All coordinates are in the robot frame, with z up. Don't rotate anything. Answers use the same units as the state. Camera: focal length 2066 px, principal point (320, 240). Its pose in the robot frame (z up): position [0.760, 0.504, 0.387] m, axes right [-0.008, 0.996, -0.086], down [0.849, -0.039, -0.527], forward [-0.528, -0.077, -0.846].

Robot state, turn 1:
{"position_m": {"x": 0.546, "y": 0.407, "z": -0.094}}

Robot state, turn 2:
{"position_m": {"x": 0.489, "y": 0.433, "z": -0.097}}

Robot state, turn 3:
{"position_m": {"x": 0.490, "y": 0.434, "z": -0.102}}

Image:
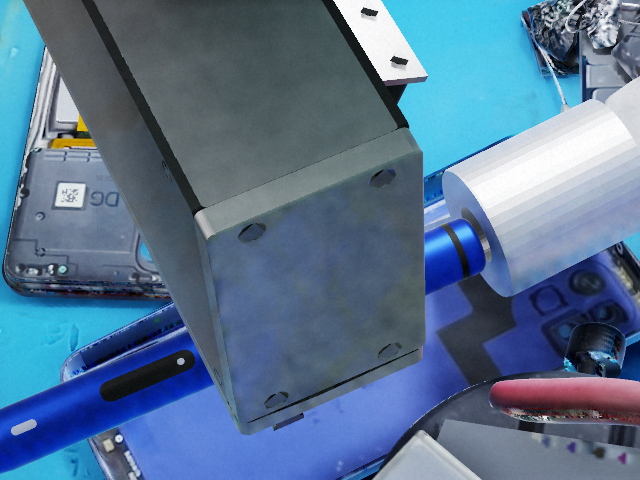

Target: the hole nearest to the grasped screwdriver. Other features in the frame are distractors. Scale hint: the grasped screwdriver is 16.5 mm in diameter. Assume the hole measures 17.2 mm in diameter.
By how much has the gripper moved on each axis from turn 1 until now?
{"x": -0.056, "y": 0.027, "z": -0.008}
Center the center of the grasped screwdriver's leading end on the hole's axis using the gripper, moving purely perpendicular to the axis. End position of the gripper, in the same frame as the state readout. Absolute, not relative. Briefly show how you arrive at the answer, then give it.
Now at {"x": 0.490, "y": 0.434, "z": -0.102}
Move by {"x": -0.005, "y": -0.002, "z": -0.005}
x: 0.490 - 0.005 = 0.485
y: 0.434 - 0.002 = 0.432
z: -0.102 - 0.005 = -0.107
Answer: {"x": 0.485, "y": 0.432, "z": -0.107}
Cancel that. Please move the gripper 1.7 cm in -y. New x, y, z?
{"x": 0.490, "y": 0.417, "z": -0.102}
